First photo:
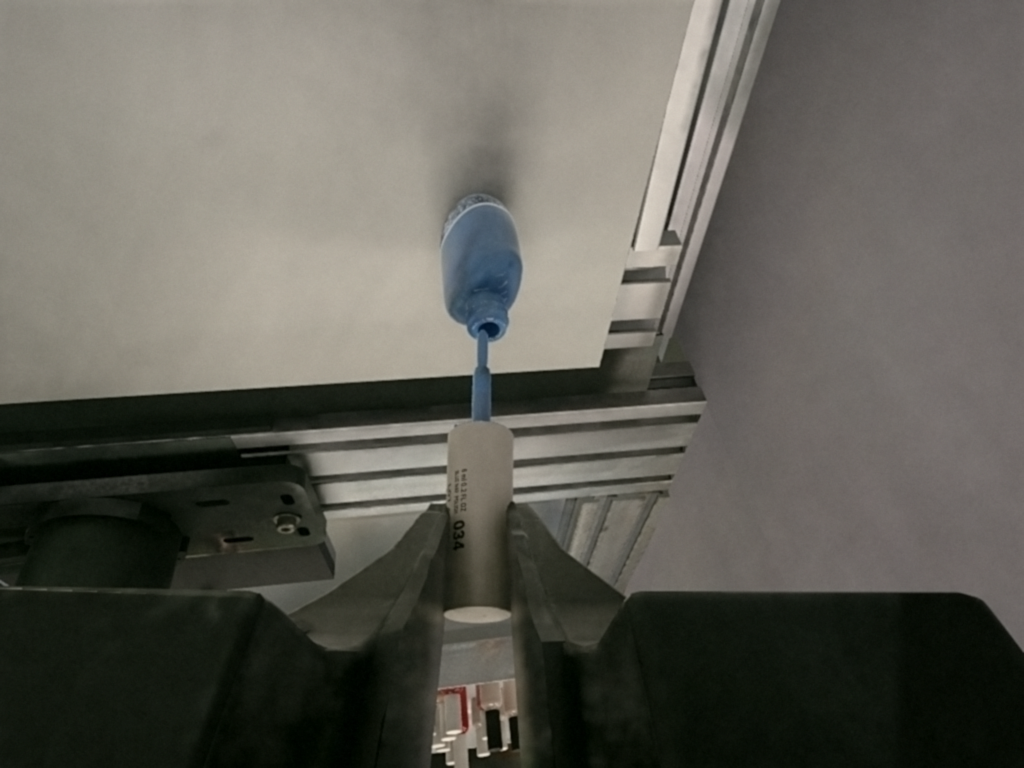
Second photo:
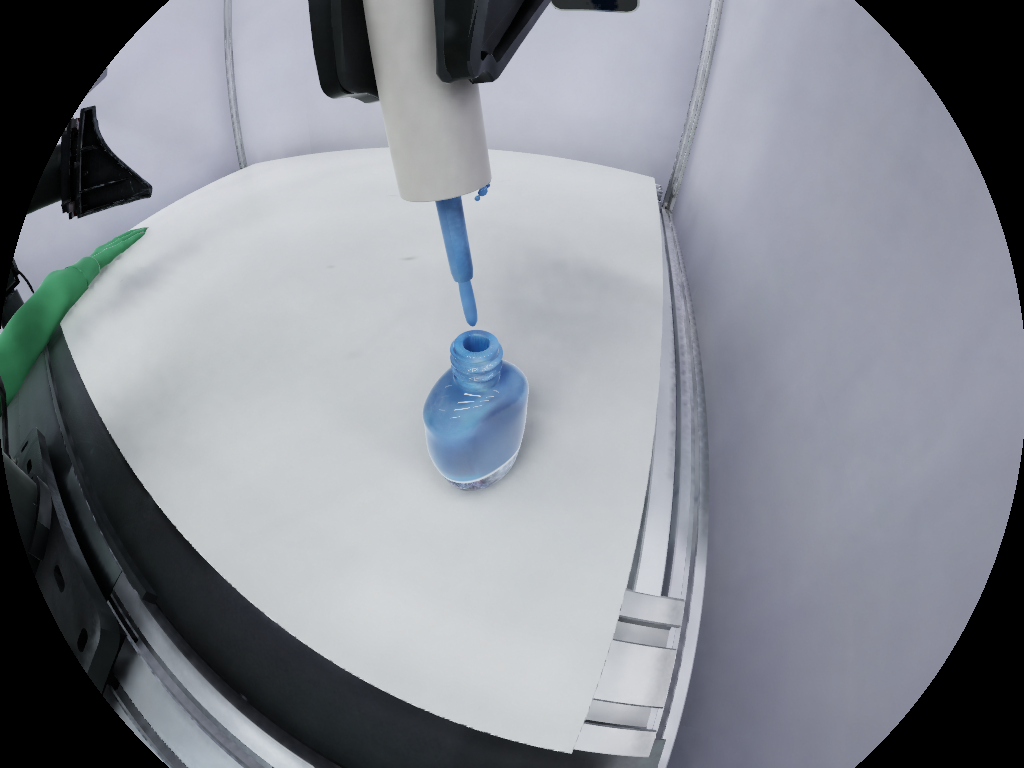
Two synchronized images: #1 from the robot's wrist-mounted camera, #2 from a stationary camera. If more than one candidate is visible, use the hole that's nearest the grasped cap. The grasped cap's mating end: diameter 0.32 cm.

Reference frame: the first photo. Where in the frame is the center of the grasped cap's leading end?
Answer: [482, 331]
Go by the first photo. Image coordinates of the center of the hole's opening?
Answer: [488, 330]
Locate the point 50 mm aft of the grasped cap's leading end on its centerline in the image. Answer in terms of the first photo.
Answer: [479, 495]
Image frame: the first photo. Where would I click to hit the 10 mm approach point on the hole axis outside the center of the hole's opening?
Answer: [492, 355]
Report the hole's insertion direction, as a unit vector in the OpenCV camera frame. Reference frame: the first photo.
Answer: [-0.12, -0.75, 0.65]
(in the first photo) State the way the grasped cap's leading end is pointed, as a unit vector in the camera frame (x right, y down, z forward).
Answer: [-0.01, -0.83, 0.55]
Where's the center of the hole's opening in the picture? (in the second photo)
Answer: [476, 342]
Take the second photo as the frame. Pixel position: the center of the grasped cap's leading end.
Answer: [472, 324]
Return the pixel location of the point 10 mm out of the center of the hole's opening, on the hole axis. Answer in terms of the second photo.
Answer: [476, 307]
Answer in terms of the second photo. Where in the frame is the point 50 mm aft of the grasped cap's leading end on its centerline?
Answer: [430, 102]
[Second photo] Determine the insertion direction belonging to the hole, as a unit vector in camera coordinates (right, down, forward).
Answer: [-0.06, 0.69, 0.72]
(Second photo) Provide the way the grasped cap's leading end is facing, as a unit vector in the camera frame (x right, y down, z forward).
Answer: [0.08, 0.63, 0.78]
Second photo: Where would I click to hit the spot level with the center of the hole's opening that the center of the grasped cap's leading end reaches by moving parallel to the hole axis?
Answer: [473, 334]
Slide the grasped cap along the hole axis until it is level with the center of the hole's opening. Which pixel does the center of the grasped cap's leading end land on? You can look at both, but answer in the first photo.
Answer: [482, 324]
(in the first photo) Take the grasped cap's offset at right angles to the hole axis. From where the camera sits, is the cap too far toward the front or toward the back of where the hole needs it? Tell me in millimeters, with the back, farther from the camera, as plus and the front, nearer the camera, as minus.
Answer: -3 mm
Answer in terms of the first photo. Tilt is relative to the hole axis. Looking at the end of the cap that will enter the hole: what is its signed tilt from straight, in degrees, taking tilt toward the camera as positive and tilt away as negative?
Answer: 7°
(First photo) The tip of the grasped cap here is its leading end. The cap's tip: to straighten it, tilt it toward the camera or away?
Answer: Away, by 7°.
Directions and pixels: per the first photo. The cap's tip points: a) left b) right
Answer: b
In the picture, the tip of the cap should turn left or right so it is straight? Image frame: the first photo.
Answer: left
